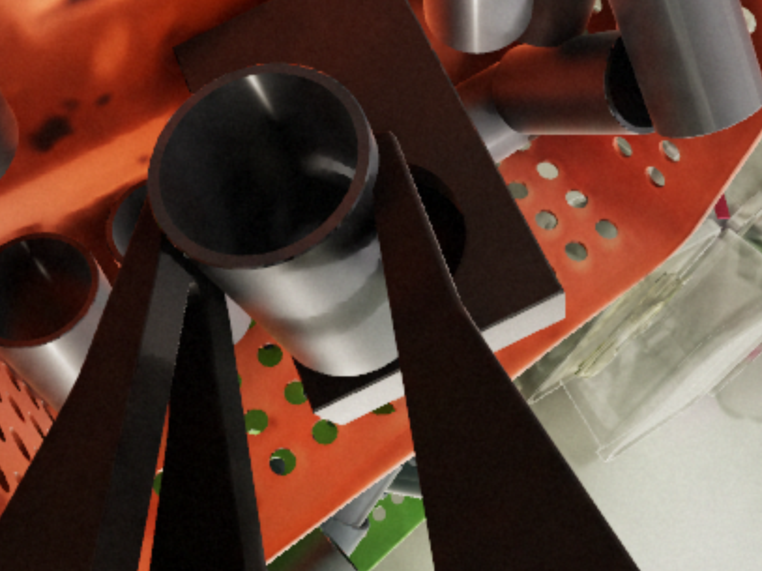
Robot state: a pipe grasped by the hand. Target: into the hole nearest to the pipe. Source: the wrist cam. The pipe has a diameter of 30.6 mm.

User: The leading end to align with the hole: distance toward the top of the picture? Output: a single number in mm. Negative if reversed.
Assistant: 14
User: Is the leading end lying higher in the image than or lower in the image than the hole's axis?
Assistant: lower
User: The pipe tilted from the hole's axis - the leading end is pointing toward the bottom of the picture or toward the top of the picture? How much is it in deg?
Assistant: 5 degrees down
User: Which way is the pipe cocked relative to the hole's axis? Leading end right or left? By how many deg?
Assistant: 1 degree left
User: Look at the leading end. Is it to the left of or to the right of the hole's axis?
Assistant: left
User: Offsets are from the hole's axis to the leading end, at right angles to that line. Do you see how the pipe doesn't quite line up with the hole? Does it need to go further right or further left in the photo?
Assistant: It needs to go further right.
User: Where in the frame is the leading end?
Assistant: [349, 296]
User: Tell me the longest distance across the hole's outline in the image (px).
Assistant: 165
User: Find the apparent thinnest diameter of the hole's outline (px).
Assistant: 152
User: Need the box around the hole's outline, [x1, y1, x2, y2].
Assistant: [304, 161, 464, 317]
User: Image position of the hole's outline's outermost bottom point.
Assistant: [382, 317]
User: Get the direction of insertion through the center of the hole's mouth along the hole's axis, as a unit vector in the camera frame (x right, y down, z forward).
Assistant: [0.18, 0.33, 0.93]
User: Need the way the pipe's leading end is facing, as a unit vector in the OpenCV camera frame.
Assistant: [0.16, 0.41, 0.90]
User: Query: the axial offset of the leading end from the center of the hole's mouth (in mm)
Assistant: 6
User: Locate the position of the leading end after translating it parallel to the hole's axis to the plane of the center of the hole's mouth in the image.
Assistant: [357, 304]
